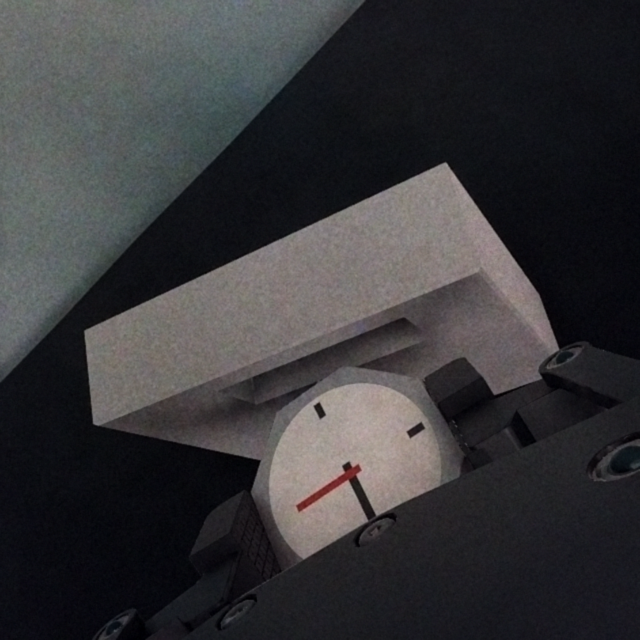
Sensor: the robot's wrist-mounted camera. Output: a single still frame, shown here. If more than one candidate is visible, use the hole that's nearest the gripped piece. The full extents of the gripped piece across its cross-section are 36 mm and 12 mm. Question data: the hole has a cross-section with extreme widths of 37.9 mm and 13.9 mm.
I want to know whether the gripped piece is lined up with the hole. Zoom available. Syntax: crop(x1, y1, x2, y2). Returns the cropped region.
crop(150, 250, 510, 610)
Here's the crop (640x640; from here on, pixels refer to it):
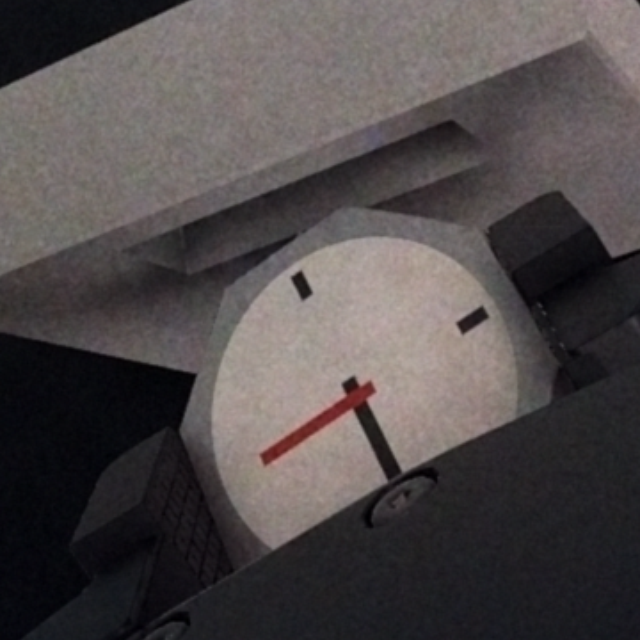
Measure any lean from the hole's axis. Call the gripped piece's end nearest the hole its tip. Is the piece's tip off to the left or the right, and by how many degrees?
The left, 12°
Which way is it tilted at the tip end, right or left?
left
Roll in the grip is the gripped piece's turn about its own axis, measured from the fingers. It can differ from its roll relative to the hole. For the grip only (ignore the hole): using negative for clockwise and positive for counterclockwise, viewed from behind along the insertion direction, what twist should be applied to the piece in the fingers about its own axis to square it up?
-6°
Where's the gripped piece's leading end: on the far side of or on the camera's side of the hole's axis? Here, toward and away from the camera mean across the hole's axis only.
Far side
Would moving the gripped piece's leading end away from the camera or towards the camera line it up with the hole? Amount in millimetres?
4 mm towards
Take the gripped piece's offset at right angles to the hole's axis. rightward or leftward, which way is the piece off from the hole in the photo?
leftward
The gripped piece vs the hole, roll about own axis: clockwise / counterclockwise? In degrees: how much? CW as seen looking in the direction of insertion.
2 degrees clockwise
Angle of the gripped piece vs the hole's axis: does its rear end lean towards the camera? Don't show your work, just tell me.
Yes
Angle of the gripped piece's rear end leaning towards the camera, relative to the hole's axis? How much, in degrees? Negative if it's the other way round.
13
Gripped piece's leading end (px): x=310, y=263
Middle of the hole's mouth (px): x=308, y=203
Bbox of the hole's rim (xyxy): [117, 118, 501, 274]
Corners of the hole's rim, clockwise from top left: x=117, y=251, x=451, y=118, x=501, y=156, x=188, y=274
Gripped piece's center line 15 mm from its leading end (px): x=370, y=385
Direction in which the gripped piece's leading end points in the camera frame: [-0.39, -0.72, 0.57]
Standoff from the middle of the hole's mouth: 5 mm
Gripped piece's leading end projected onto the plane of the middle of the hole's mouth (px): x=299, y=217
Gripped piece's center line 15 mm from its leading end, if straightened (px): x=342, y=405
